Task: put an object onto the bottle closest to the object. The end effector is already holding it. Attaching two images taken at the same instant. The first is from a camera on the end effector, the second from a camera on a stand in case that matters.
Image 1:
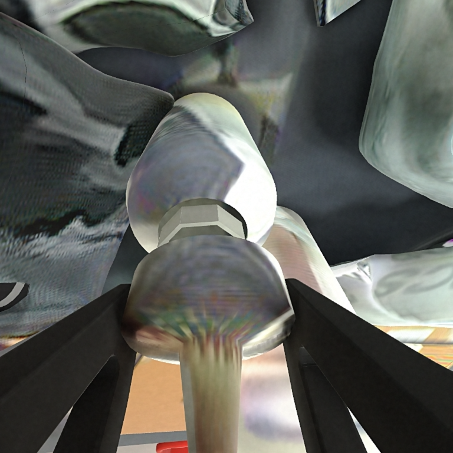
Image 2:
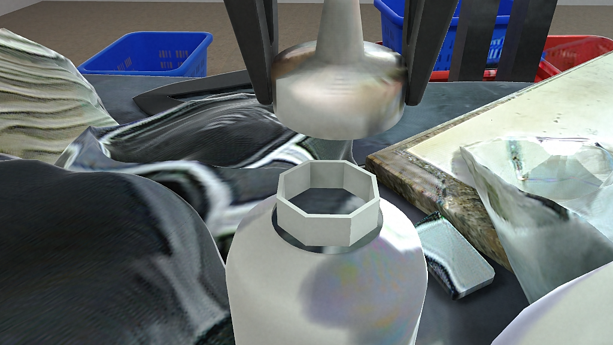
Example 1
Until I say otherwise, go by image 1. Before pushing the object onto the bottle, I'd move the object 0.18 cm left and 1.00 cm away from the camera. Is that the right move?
Not yet. Swing the object's tail end 5° towards the camera, pivoting on its leading end. Then make that move, and push it straight on.
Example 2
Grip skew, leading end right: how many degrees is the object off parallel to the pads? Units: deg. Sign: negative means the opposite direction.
-1
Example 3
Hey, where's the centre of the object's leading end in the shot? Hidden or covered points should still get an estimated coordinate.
(209, 284)
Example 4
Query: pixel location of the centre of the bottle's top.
(203, 256)
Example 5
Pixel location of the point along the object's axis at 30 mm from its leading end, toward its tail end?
(212, 438)
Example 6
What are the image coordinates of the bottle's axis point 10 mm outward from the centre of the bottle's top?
(203, 278)
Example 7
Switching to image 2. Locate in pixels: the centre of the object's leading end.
(337, 106)
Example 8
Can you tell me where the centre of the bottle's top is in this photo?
(327, 185)
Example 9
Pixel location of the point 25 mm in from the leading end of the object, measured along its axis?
(340, 19)
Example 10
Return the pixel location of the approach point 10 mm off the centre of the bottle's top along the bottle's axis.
(328, 156)
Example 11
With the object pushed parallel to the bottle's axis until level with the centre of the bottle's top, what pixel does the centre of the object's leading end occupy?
(335, 167)
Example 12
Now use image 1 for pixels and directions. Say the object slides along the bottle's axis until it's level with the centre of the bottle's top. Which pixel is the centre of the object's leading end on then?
(208, 234)
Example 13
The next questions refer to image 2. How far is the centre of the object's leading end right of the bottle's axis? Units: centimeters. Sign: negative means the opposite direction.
0.24
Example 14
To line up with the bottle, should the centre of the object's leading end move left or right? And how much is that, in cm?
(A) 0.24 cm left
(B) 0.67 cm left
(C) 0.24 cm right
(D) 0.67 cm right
A
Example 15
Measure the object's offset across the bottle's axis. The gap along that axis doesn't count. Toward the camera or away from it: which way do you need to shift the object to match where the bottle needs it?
Toward
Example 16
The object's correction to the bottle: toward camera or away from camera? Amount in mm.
Toward camera, 9.9 mm.
